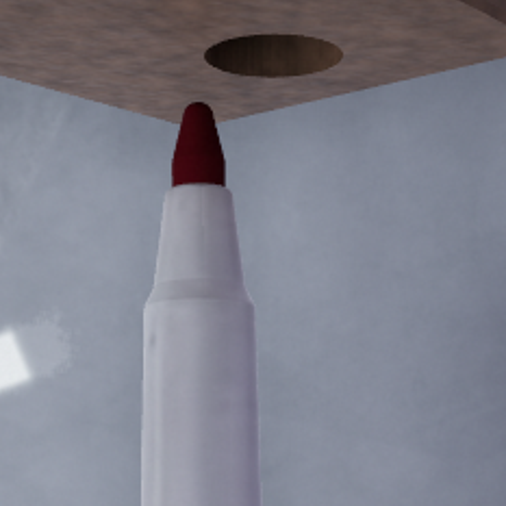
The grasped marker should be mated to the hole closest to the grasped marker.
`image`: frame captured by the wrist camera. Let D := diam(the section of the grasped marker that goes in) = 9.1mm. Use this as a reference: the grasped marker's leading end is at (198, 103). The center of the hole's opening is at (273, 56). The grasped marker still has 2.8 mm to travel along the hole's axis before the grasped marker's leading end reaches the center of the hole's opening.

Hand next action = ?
Swing the grasped marker's rear end 4° further from the camera, pivoting on its leading end. Shift the grasped marker 5 mm to the right and 2 mm nearer to the camera. Then push it straight in.

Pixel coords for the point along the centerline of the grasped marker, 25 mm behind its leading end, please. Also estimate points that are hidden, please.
(201, 452)

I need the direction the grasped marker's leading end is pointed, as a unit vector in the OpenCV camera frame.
[-0.01, -1.00, -0.01]

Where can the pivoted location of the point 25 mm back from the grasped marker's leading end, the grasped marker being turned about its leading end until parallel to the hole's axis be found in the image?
(196, 452)

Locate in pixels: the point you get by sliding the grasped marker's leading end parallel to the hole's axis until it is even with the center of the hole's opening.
(198, 63)
